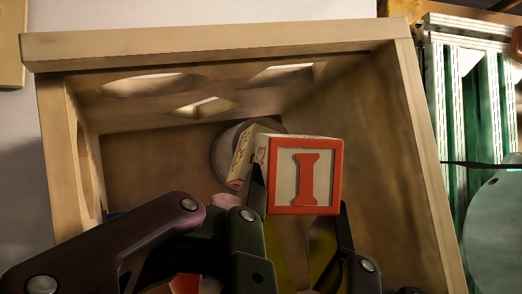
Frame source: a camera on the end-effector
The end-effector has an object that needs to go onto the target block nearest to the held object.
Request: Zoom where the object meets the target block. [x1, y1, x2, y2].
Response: [210, 60, 390, 240]
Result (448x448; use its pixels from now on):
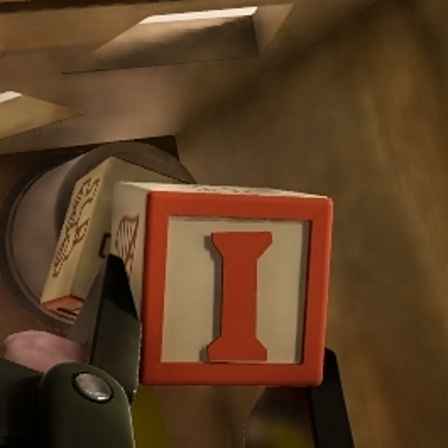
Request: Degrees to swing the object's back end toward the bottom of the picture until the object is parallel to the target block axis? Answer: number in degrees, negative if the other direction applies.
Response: -10
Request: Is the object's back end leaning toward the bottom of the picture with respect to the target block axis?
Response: Yes
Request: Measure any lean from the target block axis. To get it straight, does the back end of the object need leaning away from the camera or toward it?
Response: Away from the camera
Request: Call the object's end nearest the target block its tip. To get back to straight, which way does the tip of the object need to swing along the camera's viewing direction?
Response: Toward the camera
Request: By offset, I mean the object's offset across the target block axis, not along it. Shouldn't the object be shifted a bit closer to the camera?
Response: No
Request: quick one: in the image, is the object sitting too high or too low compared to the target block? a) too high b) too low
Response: b
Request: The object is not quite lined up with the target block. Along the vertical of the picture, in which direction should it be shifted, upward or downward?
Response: Upward
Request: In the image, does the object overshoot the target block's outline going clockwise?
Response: No.
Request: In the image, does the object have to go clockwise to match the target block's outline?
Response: Yes.
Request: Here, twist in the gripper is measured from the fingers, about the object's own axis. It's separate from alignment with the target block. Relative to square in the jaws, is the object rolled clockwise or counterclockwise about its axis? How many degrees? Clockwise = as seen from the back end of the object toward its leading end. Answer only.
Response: 21° counterclockwise
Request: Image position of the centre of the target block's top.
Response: (159, 247)
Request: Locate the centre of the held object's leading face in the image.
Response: (189, 266)
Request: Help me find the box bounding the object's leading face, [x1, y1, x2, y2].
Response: [104, 181, 273, 349]
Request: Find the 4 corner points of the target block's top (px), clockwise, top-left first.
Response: (111, 152), (245, 200), (208, 342), (68, 297)
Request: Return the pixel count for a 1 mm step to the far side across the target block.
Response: 4.7
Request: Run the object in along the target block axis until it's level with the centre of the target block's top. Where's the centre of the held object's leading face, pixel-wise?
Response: (159, 275)
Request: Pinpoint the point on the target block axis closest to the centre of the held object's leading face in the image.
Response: (190, 236)
